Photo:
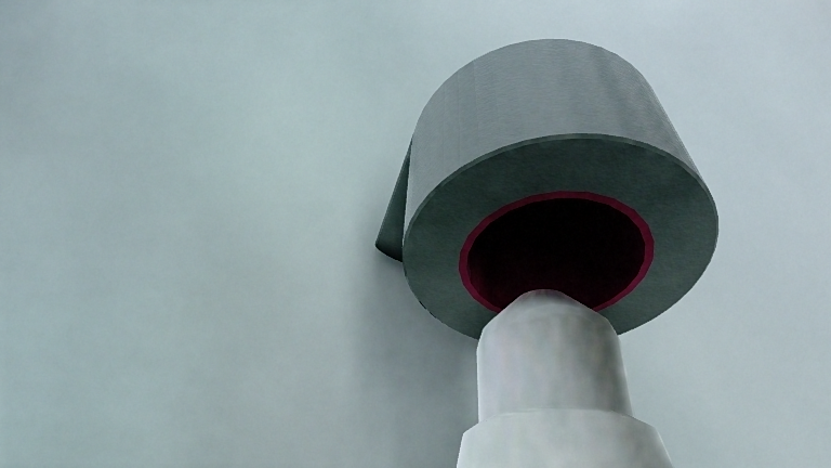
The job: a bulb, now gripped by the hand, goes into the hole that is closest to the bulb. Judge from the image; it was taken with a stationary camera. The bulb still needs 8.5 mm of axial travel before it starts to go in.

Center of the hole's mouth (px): (553, 264)
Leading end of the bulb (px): (541, 301)
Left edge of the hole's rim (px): (468, 277)
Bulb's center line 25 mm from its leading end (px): (556, 433)
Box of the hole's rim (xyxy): [466, 198, 645, 317]
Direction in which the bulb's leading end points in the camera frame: [0.04, -0.82, 0.57]
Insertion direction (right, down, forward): [0.05, -0.70, 0.72]
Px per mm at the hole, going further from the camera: 3.3
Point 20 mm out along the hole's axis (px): (569, 347)
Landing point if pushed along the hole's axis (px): (536, 268)
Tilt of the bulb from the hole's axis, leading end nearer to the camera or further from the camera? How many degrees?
Nearer, 11 degrees
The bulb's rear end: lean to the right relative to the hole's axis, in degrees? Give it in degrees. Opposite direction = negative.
-3
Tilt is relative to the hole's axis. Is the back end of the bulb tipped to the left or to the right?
left
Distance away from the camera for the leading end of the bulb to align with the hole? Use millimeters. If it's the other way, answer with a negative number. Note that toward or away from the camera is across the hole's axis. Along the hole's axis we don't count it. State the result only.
-0.6
